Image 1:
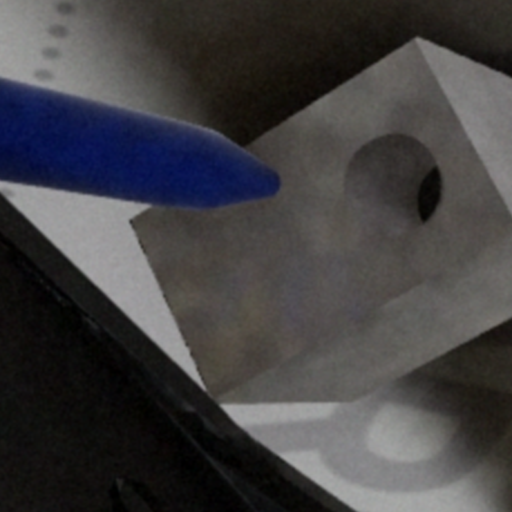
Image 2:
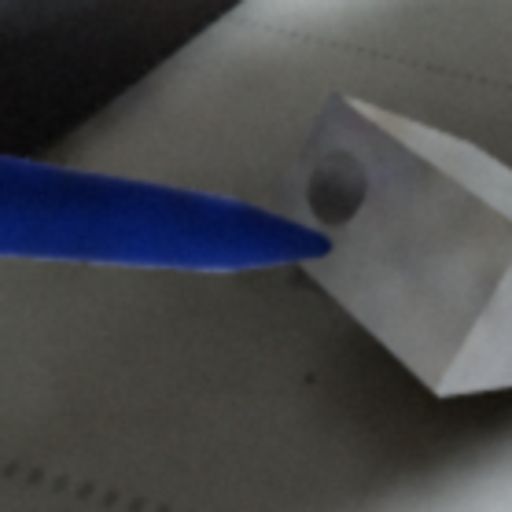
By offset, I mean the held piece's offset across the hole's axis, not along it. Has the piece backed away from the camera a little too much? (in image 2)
No
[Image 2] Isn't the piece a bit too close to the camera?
Yes
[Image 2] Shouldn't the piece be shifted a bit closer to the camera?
No
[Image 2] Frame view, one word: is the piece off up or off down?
down
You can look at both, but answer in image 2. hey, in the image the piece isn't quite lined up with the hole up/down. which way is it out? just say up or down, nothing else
down
